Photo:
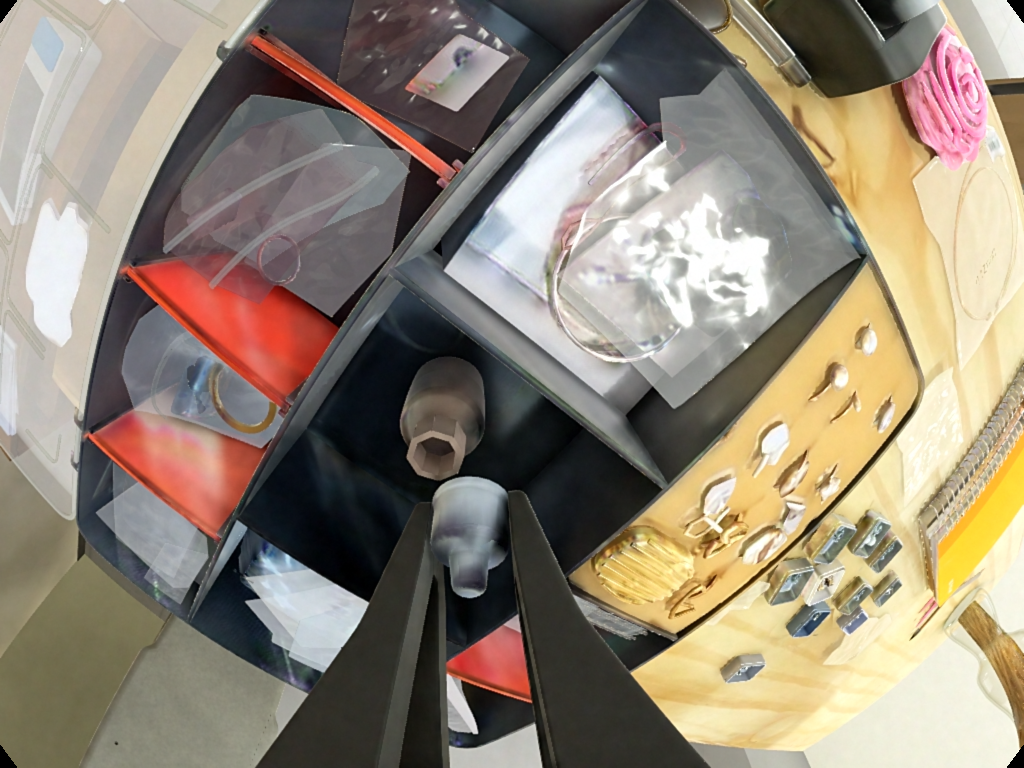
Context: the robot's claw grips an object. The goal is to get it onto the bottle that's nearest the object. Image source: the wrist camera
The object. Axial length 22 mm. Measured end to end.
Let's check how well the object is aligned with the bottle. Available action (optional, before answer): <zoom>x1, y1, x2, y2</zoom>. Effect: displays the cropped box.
<zoom>310, 380, 580, 650</zoom>
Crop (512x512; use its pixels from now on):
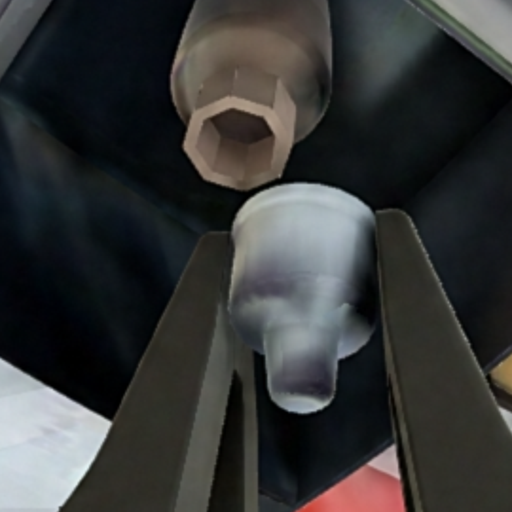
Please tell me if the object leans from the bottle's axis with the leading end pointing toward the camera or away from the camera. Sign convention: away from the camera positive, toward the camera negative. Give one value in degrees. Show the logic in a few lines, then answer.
Leading end at [307, 233]
20 mm back along its center line: [302, 385]
If it were straight, that would be at [301, 359]
The difference has a component of 28.8 px away from the camera
At about 6.95 px/mm, that's 28.8 / 6.95 = 4.1 mm
Its back end leans asin(4.1 / 20) = 12° that way, so its leading end points toward the camera
Final answer: -12
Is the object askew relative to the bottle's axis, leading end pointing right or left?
Left
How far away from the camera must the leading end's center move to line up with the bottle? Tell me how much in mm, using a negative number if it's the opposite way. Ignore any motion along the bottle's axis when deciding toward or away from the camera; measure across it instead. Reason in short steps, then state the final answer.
Leading end at [307, 233], bottle at [236, 144]
Gap along the axis ≈ 6.4 mm
Pushed straight on, it lands at [309, 200]
Its miss has a component of 45.5 px away from the camera
Scale that way ≈ 7.05 px/mm
Offset = 45.5 / 7.05 = 6.5 mm
Final answer: -6.5
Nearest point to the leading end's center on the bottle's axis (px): [230, 175]
